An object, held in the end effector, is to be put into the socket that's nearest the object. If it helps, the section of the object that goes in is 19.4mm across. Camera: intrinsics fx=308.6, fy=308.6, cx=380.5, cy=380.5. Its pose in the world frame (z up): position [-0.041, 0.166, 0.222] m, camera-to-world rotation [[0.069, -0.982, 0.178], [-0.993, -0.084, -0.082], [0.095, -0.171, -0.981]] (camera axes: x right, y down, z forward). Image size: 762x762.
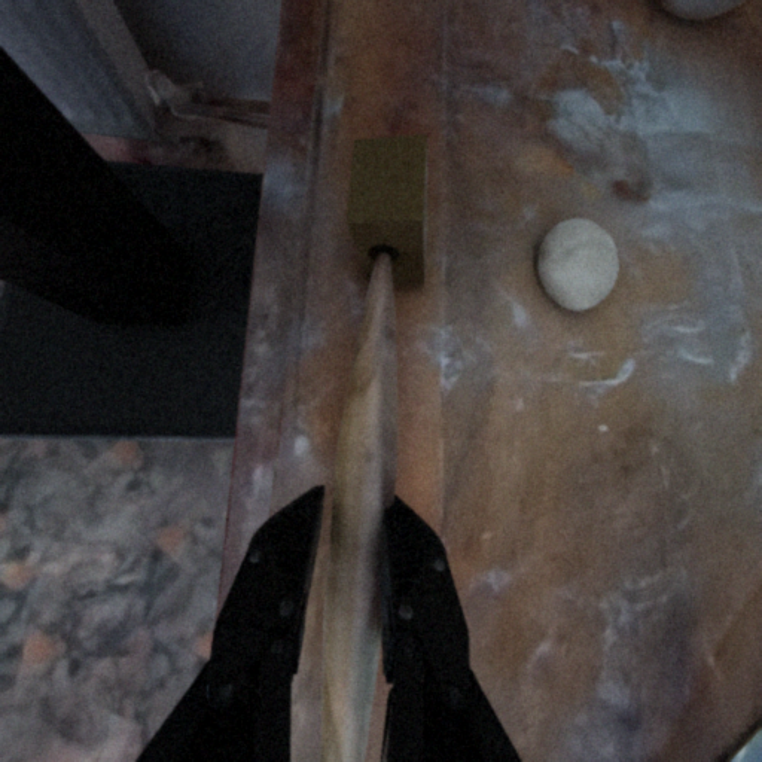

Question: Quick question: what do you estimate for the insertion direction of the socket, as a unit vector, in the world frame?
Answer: [1.00, 0.00, 0.00]
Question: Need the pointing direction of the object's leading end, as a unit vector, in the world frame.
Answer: [1.00, -0.01, -0.06]
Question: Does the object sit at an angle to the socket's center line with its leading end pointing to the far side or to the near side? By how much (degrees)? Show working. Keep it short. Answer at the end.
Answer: If it were straight, the object would be seen about 58° from end-on
It's seen about 54° from end-on
Its rear end leans 58 - 54 = 4° to the near side, so its leading end points to the far side
So: far side, 4°
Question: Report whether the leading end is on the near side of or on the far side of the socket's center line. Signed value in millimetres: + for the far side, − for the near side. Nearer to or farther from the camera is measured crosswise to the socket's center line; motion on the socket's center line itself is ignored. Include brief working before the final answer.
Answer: Leading end at (383, 254), socket at (383, 254)
Gap along the axis ≈ 2.0 mm
Pushed straight in, it lands at (383, 252)
Its miss has a component of 2.4 px to the near side
Scale that way ≈ 0.92 px/mm
Offset = 2.4 / 0.92 = 2.6 mm
So: -2.6
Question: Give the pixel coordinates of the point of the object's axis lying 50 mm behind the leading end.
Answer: (377, 328)
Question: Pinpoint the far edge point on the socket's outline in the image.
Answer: (383, 263)
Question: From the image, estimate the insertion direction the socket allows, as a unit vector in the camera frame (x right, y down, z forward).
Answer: [0.07, -0.98, 0.18]
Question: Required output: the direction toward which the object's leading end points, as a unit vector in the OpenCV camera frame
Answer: [0.07, -0.97, 0.23]
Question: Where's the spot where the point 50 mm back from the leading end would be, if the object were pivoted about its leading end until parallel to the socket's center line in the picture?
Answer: (378, 330)
